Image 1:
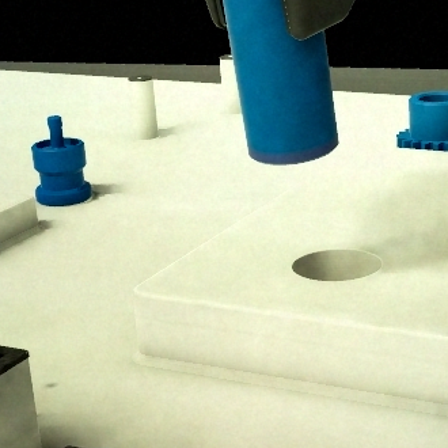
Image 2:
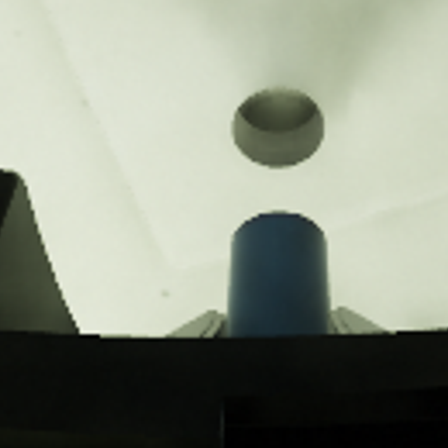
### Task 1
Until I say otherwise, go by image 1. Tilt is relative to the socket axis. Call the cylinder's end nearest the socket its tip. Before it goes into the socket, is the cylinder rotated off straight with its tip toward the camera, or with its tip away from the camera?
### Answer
It's rotated with its tip away from the camera.

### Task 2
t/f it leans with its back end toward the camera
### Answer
true

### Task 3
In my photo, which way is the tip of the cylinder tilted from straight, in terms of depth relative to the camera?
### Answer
Away from the camera

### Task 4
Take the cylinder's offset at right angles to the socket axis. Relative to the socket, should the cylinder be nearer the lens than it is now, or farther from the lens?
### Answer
Farther

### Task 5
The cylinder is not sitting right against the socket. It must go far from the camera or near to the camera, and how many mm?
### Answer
Far from the camera, by 6.6 mm.

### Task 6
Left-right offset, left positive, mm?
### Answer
6.8 mm

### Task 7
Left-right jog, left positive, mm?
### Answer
-6.8 mm

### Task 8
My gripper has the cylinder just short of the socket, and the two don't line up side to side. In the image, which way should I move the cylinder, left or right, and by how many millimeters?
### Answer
Right, 6.8 mm

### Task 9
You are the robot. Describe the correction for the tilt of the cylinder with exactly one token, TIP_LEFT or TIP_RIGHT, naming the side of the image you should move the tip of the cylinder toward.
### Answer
TIP_LEFT
